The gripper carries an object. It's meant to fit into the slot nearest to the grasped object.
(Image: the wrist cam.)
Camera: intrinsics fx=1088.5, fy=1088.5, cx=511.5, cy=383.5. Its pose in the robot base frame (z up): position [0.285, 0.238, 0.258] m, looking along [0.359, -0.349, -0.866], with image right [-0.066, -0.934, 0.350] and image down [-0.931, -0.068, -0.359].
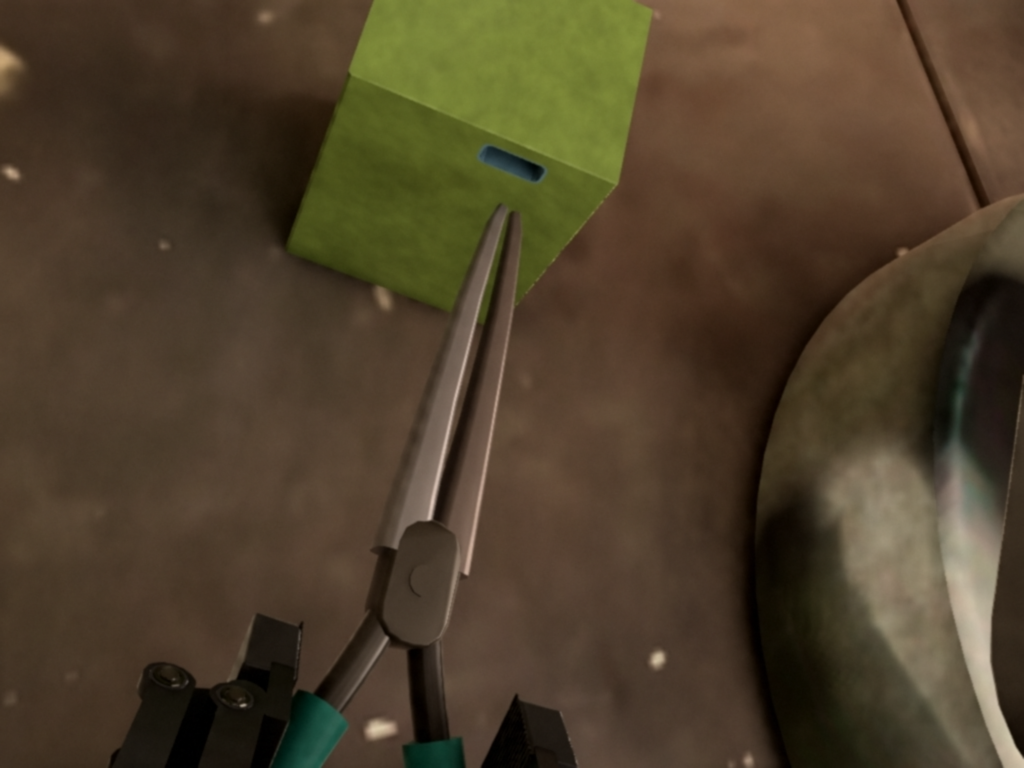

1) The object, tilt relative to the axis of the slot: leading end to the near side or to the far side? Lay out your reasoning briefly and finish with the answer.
If it were straight, the object would be seen about 55° from end-on
It's seen about 56° from end-on
Its back end leans 56 - 55 = 1° to the far side, so its leading end points to the near side
Answer: near side
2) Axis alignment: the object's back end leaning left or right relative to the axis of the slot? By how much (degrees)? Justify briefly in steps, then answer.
Leading end at (508,209)
50 mm back along its center line: (458,413)
If it were straight, that would be at (458,410)
The difference has a component of 1.1 px right
At about 4.99 px/mm, that's 1.1 / 4.99 = 0.2 mm
Its back end leans asin(0.2 / 50) = 0° that way
Answer: 0°
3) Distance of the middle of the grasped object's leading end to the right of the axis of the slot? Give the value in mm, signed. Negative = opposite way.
1.8
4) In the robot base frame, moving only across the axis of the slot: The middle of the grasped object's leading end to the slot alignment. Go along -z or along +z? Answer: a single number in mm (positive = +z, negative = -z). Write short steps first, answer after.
Move right ≈ -1.8 mm, along [-0.28, -0.94, 0.21]
Move to the far side ≈ -7.8 mm, along [-0.06, -0.20, -0.98]
z: -1.8 × 0.21 + -7.8 × -0.98 = 7.3 mm
Answer: 7.3
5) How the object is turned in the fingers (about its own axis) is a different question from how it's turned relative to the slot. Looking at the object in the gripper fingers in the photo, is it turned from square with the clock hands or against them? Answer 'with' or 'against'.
with
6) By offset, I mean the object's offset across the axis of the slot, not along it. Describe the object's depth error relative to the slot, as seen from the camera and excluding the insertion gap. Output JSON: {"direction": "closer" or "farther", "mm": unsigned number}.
{"direction": "farther", "mm": 7.8}
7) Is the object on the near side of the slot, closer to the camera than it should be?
No
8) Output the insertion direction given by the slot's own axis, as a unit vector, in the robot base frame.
[0.96, -0.28, 0.00]
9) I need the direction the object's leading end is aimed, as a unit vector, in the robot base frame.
[0.96, -0.27, 0.03]
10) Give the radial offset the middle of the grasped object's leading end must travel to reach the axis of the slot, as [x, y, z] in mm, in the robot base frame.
[1.0, 3.2, 7.3]
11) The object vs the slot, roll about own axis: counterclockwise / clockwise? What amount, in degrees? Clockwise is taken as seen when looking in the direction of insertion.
clockwise, 9°
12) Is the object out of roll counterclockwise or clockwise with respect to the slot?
clockwise
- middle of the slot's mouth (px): (512,164)
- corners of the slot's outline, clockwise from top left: (486,143), (547,168), (536,183), (477,159)
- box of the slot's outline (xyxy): [477, 143, 547, 183]
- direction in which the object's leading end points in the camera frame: [0.20, -0.89, 0.42]
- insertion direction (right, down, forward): [0.20, -0.87, 0.44]
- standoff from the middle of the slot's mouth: 6.3 mm
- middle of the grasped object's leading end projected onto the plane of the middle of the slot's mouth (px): (514,187)
